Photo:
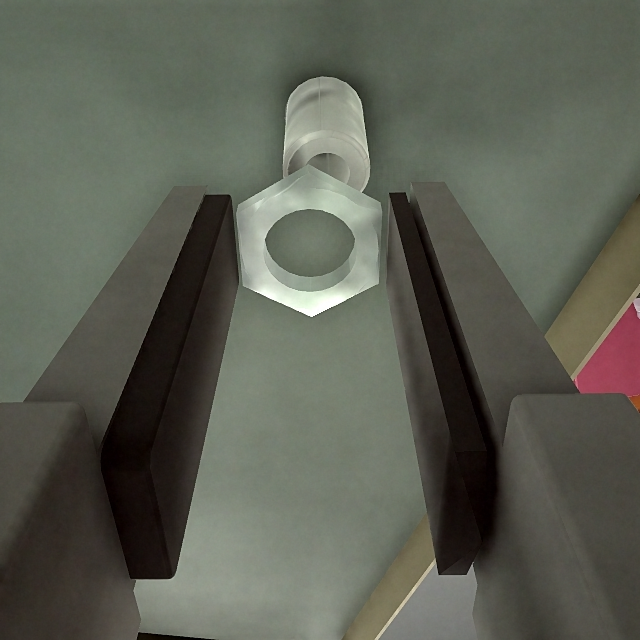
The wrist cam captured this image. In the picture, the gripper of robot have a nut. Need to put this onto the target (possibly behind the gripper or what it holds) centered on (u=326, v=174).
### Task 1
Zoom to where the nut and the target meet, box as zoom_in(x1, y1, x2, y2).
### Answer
zoom_in(180, 60, 440, 320)
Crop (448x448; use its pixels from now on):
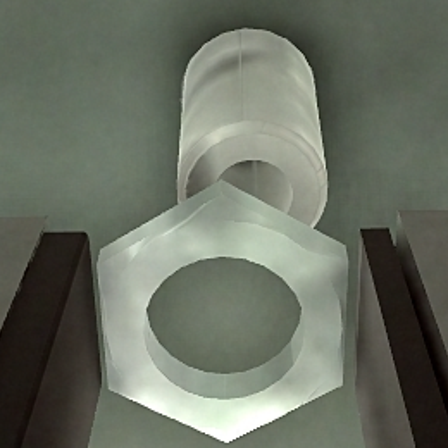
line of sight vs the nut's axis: 27.7°
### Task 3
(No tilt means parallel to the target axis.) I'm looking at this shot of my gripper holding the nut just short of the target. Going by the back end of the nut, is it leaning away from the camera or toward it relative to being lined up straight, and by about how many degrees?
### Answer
Toward the camera, 6.7°
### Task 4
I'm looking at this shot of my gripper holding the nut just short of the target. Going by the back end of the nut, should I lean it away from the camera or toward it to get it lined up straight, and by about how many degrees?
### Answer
Away from the camera, 6.7°
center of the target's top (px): [251, 196]
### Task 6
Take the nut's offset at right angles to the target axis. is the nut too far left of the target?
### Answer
yes
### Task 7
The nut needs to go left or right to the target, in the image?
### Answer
Right
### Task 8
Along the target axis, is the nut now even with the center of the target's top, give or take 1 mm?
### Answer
no
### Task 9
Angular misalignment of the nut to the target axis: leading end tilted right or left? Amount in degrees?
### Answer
left, 0.3°
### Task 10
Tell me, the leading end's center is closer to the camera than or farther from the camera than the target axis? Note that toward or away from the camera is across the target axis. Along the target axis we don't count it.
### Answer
farther
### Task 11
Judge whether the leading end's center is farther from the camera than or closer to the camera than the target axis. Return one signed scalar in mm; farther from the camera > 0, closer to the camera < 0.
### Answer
6.4
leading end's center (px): [224, 307]
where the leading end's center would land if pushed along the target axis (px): [224, 272]
